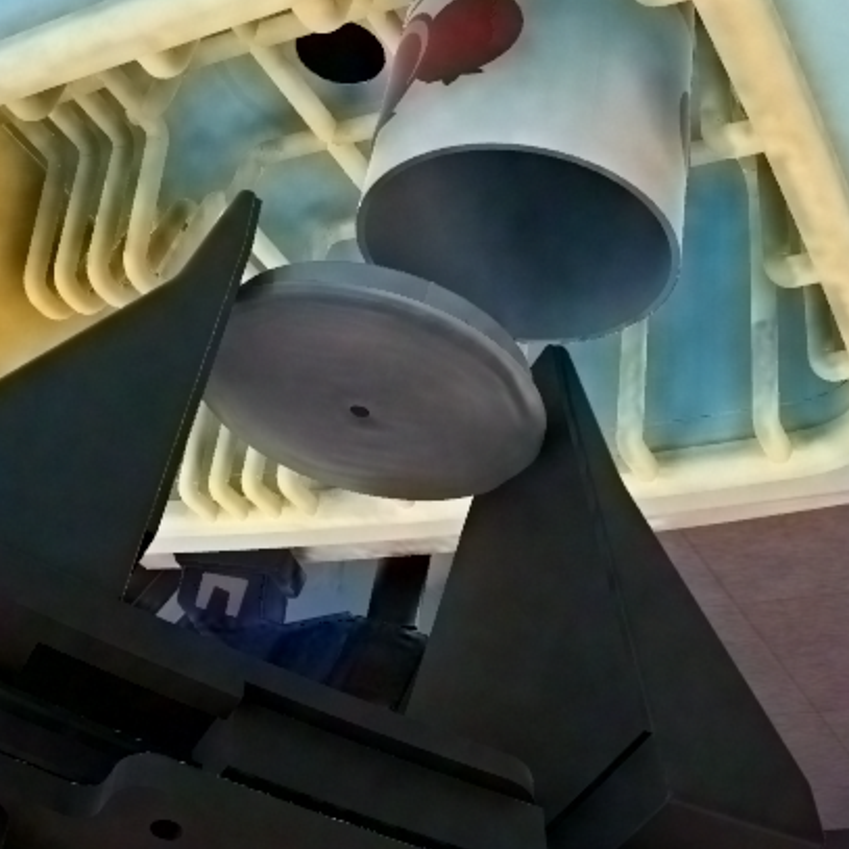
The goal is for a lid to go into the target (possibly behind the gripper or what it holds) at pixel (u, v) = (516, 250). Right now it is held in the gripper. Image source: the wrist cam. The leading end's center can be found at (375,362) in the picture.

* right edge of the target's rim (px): (668,277)
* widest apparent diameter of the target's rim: 310 px
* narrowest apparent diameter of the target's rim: 187 px
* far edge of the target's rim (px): (496,334)
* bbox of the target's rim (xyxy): [364, 147, 671, 337]
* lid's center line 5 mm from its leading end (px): (365,394)
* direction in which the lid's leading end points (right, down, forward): [0.23, -0.71, 0.66]
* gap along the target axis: 19.5 mm
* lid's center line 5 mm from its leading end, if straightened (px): (368,395)
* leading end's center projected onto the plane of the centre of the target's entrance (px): (400,243)

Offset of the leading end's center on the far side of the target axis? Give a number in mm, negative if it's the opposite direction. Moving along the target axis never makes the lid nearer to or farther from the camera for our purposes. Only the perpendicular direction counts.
3.0

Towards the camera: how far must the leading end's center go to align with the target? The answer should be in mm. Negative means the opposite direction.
3.0

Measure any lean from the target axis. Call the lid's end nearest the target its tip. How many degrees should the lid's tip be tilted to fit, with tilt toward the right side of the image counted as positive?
-3.4°

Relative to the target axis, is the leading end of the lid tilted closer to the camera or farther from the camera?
farther
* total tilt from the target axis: 4.0 degrees
